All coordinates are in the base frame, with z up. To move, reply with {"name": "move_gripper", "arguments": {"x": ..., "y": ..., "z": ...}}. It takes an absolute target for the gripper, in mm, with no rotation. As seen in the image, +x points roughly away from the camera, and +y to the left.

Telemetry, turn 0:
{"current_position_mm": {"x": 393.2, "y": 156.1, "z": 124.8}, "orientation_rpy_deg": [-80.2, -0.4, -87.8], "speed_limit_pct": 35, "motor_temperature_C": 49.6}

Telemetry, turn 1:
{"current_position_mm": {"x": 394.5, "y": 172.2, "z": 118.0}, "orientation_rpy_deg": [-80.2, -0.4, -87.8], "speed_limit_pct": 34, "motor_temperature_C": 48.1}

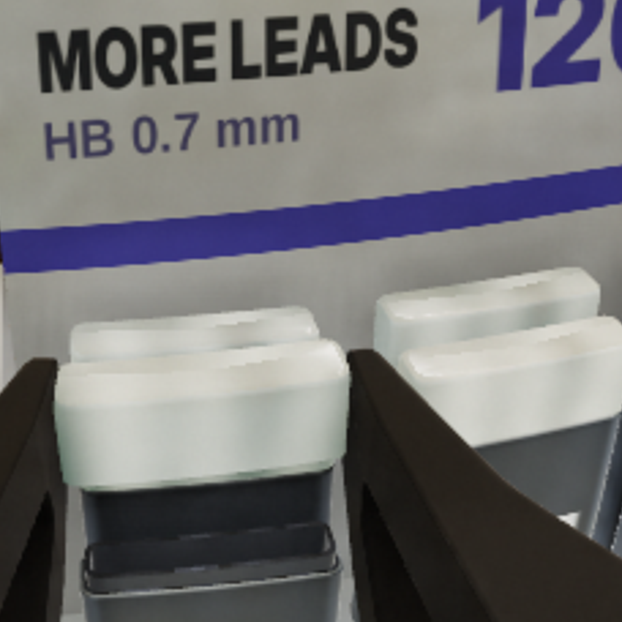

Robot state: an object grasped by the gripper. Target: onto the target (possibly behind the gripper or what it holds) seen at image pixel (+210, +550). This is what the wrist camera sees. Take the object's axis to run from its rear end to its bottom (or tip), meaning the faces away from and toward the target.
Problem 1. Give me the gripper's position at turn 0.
{"x": 393.2, "y": 156.1, "z": 124.8}
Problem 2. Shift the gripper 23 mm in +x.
{"name": "move_gripper", "arguments": {"x": 417.5, "y": 172.2, "z": 118.0}}
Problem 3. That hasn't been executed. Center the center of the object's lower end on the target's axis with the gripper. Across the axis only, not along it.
{"name": "move_gripper", "arguments": {"x": 394.6, "y": 171.6, "z": 118.0}}
